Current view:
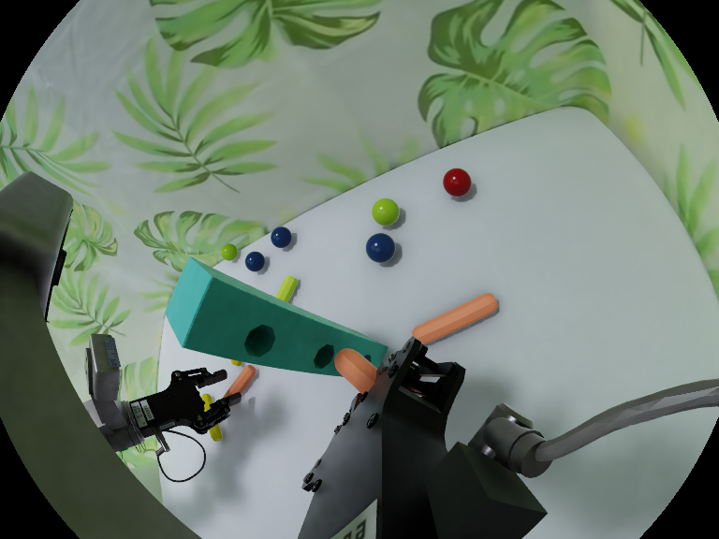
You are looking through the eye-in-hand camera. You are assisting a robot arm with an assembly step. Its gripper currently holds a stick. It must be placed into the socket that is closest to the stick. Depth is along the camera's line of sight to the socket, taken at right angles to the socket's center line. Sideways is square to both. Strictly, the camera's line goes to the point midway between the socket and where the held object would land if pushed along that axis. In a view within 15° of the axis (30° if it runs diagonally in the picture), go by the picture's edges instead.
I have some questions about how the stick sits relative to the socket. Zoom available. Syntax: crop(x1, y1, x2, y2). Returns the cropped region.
crop(290, 290, 400, 400)
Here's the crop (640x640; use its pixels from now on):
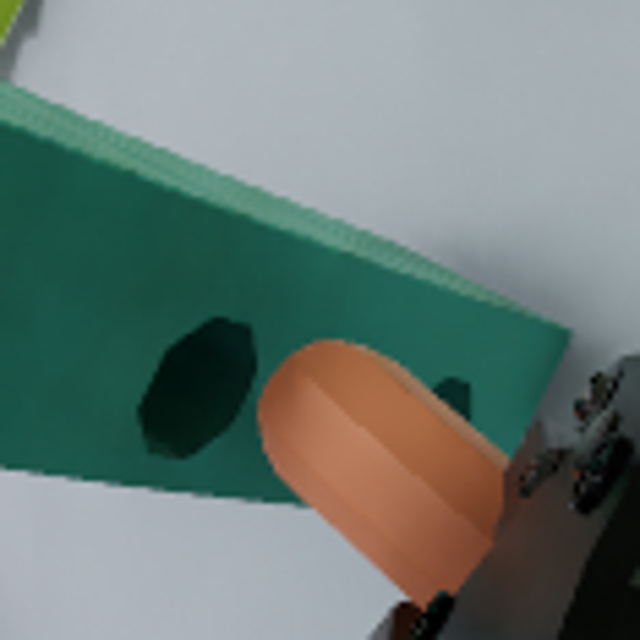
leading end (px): (298, 382)
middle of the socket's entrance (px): (200, 389)
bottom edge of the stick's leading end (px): (257, 428)
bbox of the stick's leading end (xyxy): [250, 333, 344, 430]
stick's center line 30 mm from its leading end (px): (469, 535)
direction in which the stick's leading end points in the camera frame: [-0.68, -0.43, 0.59]
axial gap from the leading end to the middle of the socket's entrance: 11.1 mm
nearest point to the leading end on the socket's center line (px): (262, 430)
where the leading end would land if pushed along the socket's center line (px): (236, 344)
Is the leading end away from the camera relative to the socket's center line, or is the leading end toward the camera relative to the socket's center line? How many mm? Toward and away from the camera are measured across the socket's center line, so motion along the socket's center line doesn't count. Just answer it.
away, 1.2 mm
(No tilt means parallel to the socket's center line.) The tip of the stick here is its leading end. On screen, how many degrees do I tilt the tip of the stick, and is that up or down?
10°, down
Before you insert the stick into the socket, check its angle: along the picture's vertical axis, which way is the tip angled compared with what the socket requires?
Up
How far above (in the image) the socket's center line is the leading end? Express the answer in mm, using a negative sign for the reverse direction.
7.4
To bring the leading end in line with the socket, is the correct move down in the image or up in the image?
down
